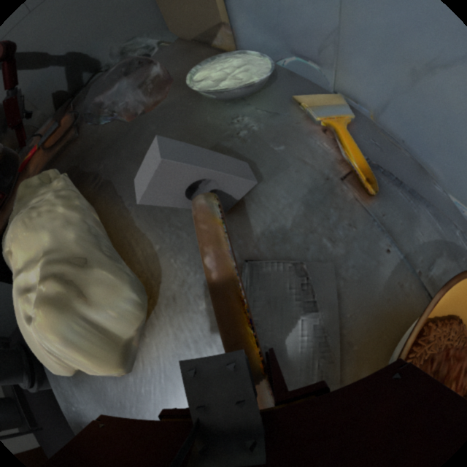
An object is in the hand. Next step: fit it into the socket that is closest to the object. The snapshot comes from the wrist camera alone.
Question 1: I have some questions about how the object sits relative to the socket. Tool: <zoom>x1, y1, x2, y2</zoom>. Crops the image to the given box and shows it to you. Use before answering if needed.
<zoom>90, 140, 280, 330</zoom>
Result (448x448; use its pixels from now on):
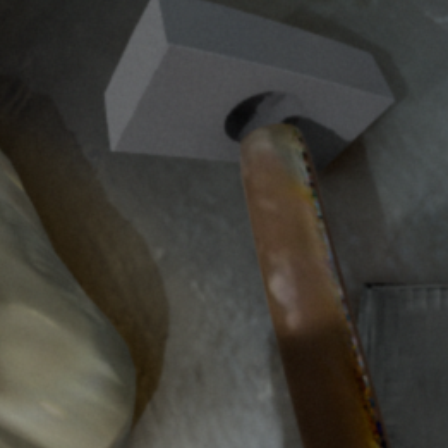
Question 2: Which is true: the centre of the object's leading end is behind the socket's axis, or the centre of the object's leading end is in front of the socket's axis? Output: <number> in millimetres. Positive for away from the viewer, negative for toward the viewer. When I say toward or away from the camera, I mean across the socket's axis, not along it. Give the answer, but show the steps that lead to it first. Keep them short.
Leading end at (269, 137), socket at (264, 118)
Gap along the axis ≈ 6.8 mm
Pushed straight in, it lands at (265, 124)
Its miss has a component of 5.2 px away from the viewer
Scale that way ≈ 1.46 px/mm
Offset = 5.2 / 1.46 = 3.6 mm
So: 3.6
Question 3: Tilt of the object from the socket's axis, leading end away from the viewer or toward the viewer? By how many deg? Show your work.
Leading end at (269, 137)
50 mm back along its center line: (299, 257)
If it were straight, that would be at (310, 252)
The difference has a component of 1.8 px away from the viewer
At about 0.96 px/mm, that's 1.8 / 0.96 = 1.9 mm
Its tail end leans asin(1.9 / 50) = 2° that way, so its leading end points toward the viewer
So: toward, 2°
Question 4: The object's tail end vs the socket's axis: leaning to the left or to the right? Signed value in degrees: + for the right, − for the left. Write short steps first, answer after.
Leading end at (269, 137)
50 mm back along its center line: (299, 257)
If it were straight, that would be at (310, 252)
The difference has a component of 11.5 px to the left
At about 2.86 px/mm, that's 11.5 / 2.86 = 4.0 mm
Its tail end leans asin(4.0 / 50) = 5° that way, so its leading end points to the right
So: -5
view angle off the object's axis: 59°
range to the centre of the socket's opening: 20.0 cm
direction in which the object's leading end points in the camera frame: [-0.26, -0.90, 0.34]
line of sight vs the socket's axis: 55°
